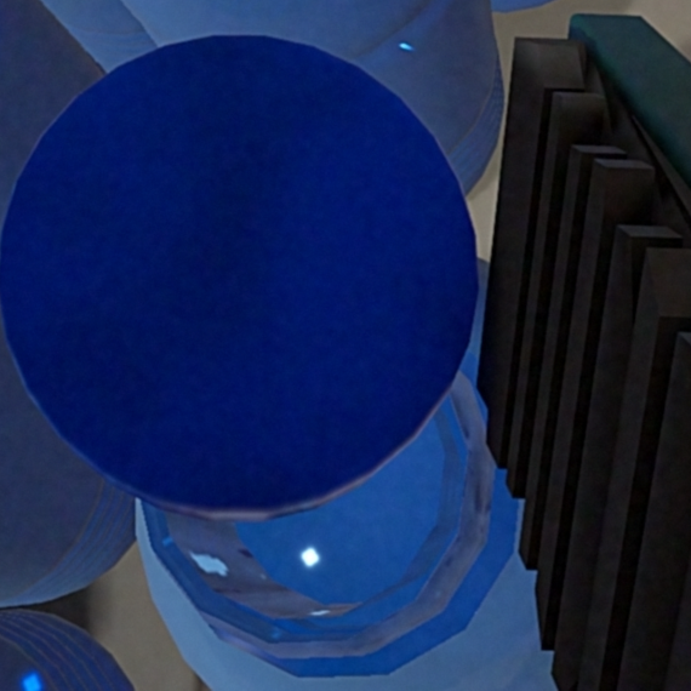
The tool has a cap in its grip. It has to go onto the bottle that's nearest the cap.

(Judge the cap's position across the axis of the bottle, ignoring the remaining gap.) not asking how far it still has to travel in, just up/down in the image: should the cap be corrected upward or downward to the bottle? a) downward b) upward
a

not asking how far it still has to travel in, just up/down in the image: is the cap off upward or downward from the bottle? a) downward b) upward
b

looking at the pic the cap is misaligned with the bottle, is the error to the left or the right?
to the left

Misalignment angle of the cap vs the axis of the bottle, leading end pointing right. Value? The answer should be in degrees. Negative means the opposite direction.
-13

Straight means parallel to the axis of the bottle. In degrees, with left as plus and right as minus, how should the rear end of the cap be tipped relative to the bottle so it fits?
+13°
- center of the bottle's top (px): [296, 461]
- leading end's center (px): [236, 293]
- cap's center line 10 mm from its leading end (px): [238, 265]
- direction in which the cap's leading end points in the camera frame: [-0.01, 0.32, 0.95]
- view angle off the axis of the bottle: 10 degrees

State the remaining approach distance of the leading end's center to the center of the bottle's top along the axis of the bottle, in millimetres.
Hard to tell when looking along the axis: about 5 to 16 mm. A look from the side would settle it.
